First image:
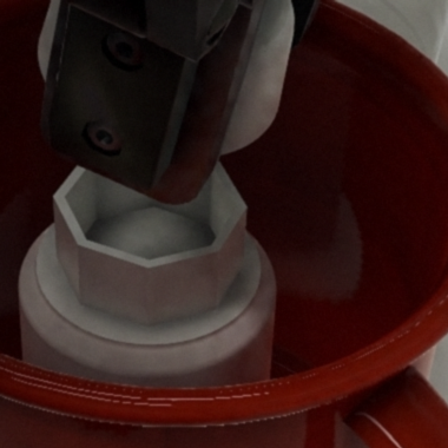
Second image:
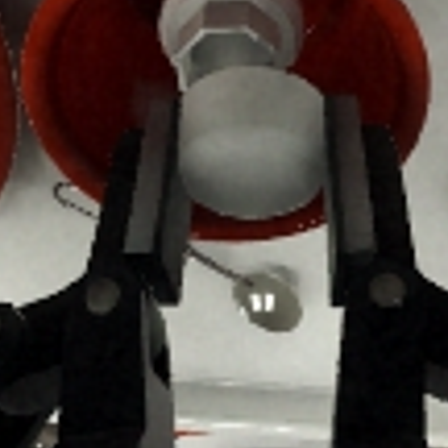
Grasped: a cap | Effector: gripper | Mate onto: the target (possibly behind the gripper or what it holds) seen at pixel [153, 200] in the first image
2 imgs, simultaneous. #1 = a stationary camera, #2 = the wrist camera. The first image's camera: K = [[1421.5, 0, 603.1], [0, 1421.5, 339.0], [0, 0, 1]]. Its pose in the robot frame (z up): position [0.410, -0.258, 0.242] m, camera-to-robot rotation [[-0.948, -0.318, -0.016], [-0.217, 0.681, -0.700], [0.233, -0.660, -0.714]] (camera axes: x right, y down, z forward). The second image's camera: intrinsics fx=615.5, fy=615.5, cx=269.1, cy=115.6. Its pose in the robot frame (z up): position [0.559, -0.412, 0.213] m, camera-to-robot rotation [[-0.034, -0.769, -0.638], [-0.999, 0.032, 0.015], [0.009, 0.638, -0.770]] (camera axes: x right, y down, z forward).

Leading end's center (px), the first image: (163, 69)
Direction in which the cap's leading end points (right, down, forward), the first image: [-0.40, 0.57, 0.71]
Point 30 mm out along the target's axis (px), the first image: (154, 30)
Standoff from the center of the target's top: 19 mm
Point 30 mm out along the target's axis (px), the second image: (224, 160)
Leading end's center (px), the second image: (253, 119)
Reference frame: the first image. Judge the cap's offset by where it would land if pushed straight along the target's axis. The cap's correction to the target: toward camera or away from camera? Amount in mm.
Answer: Toward camera, 6 mm.
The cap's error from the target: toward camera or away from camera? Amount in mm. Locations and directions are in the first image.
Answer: Away from camera, 6 mm.
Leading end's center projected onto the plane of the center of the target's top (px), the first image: (161, 174)
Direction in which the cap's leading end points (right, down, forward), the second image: [0.01, -0.77, 0.64]
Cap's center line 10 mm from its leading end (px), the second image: (251, 158)
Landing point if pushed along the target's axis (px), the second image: (254, 67)
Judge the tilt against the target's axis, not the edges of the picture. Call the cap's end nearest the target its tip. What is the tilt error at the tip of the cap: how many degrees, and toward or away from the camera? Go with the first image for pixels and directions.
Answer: 6° away from the camera
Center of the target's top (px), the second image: (230, 72)
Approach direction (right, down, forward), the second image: [-0.01, -0.64, 0.77]
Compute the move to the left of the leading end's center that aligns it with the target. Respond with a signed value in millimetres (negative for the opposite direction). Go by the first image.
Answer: 1
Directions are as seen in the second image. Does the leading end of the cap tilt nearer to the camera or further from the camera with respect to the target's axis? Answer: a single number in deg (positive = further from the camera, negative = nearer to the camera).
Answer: -11
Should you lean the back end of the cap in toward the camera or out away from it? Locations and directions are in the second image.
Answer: toward
